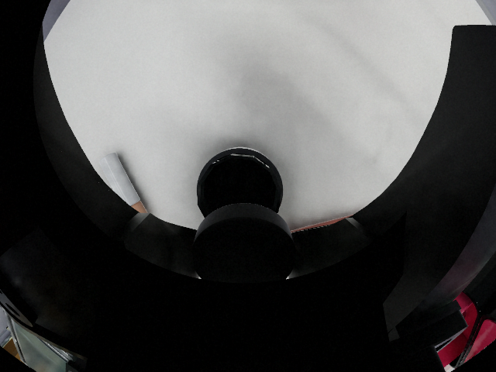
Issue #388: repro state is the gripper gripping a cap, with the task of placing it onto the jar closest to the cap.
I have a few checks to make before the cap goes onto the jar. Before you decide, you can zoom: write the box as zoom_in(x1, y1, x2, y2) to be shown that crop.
zoom_in(100, 90, 380, 370)
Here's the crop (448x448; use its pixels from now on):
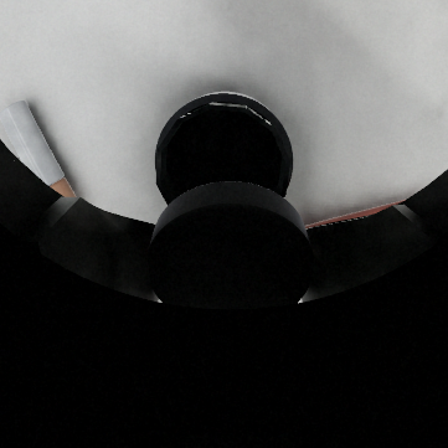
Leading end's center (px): (230,248)
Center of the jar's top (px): (222,173)
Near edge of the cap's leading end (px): (237,180)
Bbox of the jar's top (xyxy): [155, 105, 289, 234]
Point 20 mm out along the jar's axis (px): (218,194)
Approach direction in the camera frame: [0.00, -0.21, 0.98]
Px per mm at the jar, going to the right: 3.3
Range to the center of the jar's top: 10.6 cm
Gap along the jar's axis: 5.7 mm
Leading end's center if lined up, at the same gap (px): (221,178)
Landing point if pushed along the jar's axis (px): (230,240)
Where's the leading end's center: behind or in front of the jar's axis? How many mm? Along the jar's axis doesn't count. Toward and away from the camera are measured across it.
22.1 mm behind
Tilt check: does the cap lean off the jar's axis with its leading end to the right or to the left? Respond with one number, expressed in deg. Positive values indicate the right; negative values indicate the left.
-2
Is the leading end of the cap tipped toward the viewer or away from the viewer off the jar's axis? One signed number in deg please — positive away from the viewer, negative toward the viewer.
-11
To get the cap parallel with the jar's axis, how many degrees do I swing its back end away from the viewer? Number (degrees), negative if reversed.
-11
